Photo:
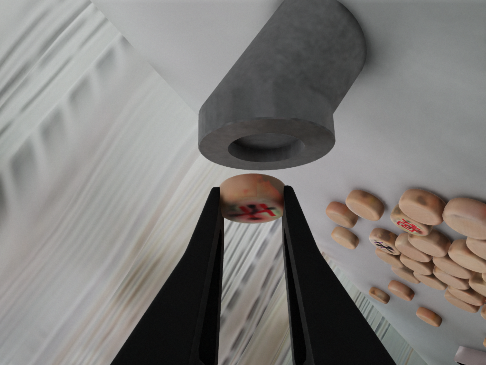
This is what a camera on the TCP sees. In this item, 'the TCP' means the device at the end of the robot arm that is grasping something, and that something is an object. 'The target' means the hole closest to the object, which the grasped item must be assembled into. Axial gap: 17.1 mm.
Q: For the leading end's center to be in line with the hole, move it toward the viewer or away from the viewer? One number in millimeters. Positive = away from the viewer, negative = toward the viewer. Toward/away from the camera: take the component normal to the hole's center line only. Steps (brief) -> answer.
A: Leading end at (252, 187), hole at (266, 149)
Gap along the axis ≈ 17.1 mm
Pushed straight in, it lands at (251, 146)
Its miss has a component of 3.4 px toward the viewer
Scale that way ≈ 0.94 px/mm
Offset = 3.4 / 0.94 = 3.6 mm
Answer: 3.6
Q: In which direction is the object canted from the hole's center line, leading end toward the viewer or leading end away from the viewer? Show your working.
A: If it were straight, the object would be seen about 74° from end-on
It's seen about 64° from end-on
Its back end leans 74 - 64 = 10° toward the viewer, so its leading end points away from the viewer
Answer: away
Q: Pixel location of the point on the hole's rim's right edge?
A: (304, 147)
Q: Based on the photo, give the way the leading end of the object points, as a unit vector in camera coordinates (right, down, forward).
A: [0.00, -0.89, 0.45]
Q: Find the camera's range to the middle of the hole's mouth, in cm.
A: 15.3 cm
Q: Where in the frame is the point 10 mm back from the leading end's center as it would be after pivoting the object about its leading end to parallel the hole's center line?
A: (252, 213)
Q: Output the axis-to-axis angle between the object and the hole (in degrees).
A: 10 deg
